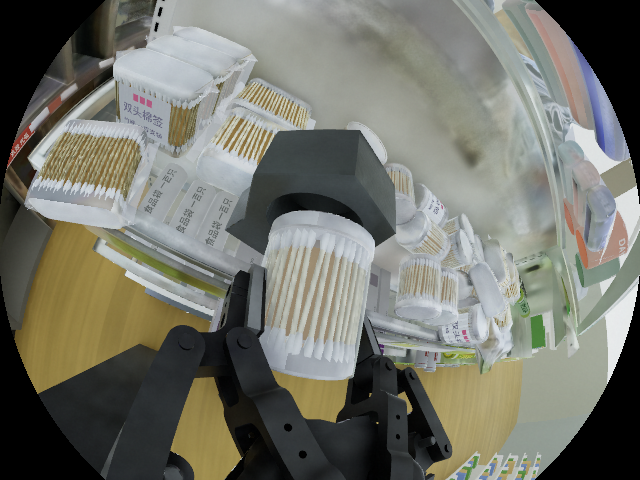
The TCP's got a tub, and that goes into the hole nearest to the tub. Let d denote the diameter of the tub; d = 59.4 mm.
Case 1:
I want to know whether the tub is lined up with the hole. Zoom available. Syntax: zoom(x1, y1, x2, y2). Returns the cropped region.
zoom(190, 120, 460, 390)
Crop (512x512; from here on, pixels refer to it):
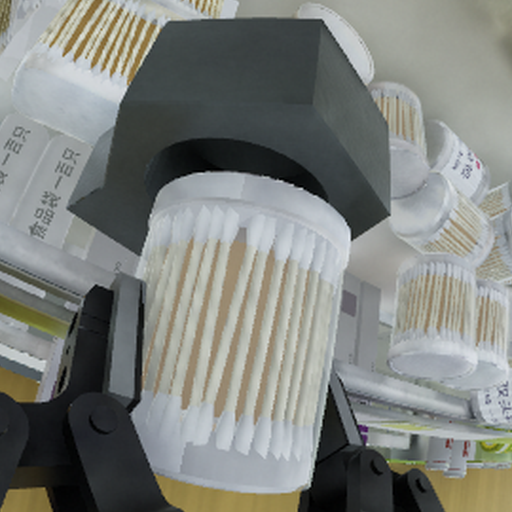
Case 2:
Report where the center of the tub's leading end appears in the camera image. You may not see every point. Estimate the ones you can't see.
(251, 226)
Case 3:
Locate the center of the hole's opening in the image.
(234, 202)
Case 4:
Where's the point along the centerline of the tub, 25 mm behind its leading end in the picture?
(234, 304)
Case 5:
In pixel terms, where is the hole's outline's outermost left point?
(144, 183)
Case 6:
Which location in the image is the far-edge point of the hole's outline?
(227, 245)
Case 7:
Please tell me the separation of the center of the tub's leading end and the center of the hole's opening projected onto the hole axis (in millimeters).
9
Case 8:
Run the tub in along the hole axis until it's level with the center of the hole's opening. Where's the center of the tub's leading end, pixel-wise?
(256, 202)
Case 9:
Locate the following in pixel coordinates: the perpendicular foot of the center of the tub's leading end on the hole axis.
(229, 225)
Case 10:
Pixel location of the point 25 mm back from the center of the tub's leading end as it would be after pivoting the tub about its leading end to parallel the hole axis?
(235, 303)
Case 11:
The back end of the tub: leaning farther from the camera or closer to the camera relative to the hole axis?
farther
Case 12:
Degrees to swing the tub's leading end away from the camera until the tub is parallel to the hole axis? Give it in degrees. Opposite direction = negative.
5
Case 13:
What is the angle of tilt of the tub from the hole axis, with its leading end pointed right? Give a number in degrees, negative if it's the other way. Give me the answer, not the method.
0
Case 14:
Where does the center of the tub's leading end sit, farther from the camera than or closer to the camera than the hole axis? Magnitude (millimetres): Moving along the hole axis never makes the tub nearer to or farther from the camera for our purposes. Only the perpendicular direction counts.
3 mm closer
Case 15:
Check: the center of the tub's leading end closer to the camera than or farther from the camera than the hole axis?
closer
